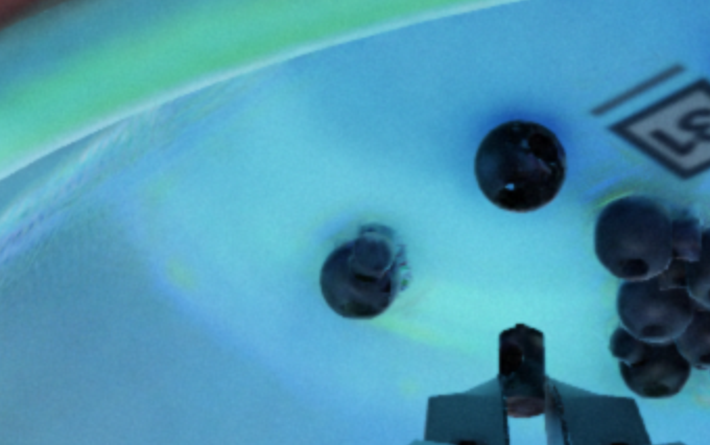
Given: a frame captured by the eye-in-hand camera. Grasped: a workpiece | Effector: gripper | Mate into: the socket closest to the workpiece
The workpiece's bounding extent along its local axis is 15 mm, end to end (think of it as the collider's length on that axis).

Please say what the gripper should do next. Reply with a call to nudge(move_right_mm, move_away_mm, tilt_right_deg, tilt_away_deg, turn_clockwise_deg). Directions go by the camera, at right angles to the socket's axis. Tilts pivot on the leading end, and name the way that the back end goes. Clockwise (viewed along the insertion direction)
nudge(0.3, -0.1, 0, 0, 0)
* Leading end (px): (521, 326)
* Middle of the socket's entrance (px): (520, 196)
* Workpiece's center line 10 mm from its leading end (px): (522, 378)
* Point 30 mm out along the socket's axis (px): (522, 338)
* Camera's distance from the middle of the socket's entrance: 25.0 cm
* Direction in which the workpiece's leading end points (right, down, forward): [0.00, -0.80, 0.59]
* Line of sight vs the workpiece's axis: 62.8 deg
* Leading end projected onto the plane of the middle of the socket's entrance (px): (519, 196)
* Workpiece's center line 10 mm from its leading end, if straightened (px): (521, 378)
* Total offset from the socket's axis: 0 mm
